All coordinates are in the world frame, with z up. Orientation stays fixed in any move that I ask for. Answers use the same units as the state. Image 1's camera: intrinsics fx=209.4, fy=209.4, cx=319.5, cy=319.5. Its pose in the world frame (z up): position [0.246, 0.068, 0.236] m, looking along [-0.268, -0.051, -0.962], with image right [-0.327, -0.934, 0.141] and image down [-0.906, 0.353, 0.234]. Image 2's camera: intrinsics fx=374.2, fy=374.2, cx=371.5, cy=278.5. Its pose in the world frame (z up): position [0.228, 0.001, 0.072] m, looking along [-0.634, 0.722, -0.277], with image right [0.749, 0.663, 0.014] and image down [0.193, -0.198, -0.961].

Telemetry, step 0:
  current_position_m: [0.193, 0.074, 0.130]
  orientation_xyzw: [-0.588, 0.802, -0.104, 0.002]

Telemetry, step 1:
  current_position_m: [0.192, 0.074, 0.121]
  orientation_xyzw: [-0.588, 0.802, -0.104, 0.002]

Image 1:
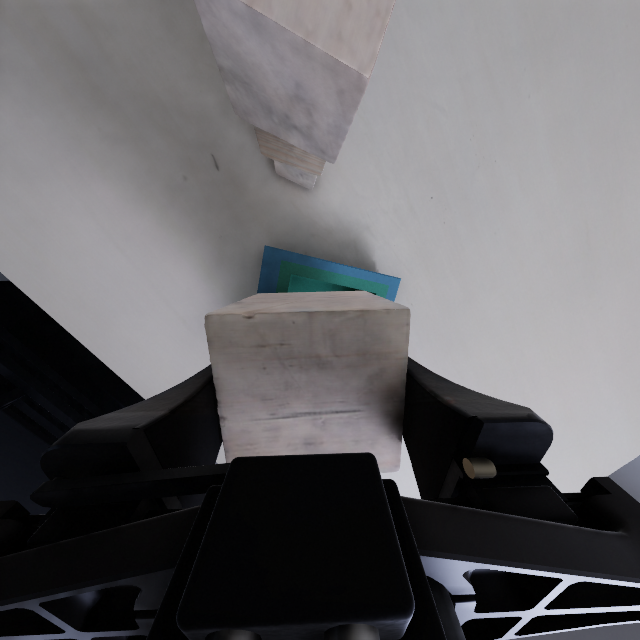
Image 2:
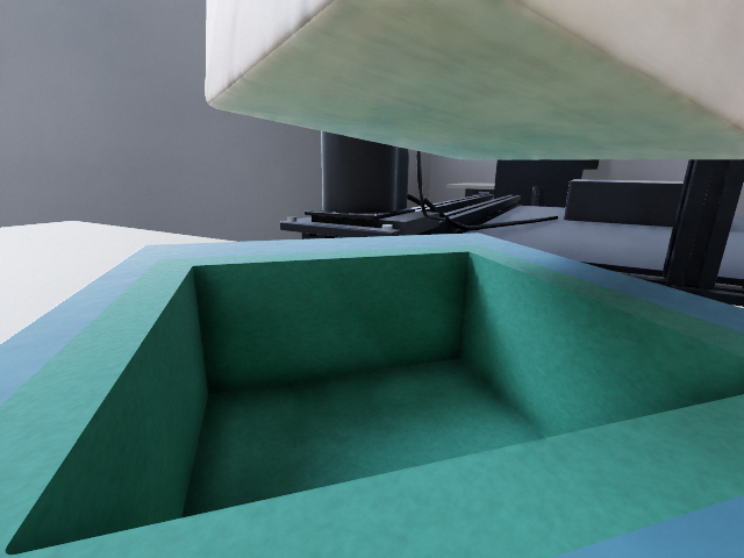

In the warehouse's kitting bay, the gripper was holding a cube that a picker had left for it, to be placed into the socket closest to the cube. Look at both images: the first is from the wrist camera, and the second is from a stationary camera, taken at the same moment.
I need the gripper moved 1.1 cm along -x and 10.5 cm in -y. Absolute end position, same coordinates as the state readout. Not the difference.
[0.181, -0.031, 0.121]
